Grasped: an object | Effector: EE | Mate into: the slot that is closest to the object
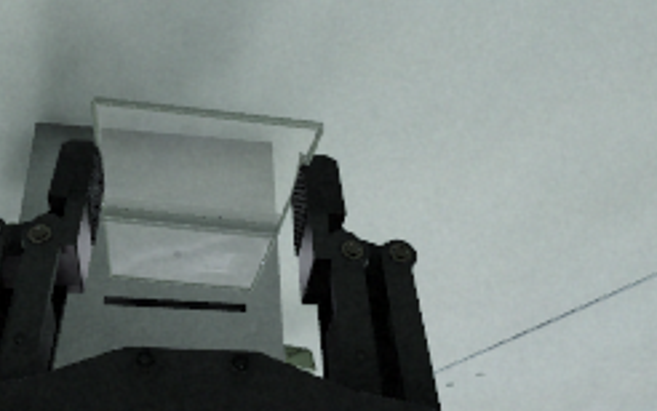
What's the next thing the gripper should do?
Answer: Swing the object's rear end 2 deg right and 5 deg away from the camera, pivoting on its leading end. Roll it 4 deg counterclockwise, as seen from its rear end. Move the object 2.5 mm towards the camera. Then slide it straight in.
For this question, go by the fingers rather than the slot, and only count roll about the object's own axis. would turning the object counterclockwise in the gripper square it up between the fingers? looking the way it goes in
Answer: yes
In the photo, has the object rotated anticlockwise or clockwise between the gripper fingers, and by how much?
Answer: It has rotated 2° clockwise between the fingers.
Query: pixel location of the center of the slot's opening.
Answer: (175, 304)
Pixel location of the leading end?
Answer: (181, 282)
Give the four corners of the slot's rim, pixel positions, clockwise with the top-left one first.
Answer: (104, 296), (246, 303), (246, 312), (103, 304)
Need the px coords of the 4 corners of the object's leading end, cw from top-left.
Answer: (109, 273), (252, 287), (252, 291), (109, 277)
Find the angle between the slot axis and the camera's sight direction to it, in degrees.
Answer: 22 deg
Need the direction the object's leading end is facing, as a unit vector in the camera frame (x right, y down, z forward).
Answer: [-0.11, 0.50, 0.86]
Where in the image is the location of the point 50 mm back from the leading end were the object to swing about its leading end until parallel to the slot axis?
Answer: (201, 211)
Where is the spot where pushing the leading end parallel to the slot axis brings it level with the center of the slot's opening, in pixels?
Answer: (177, 297)
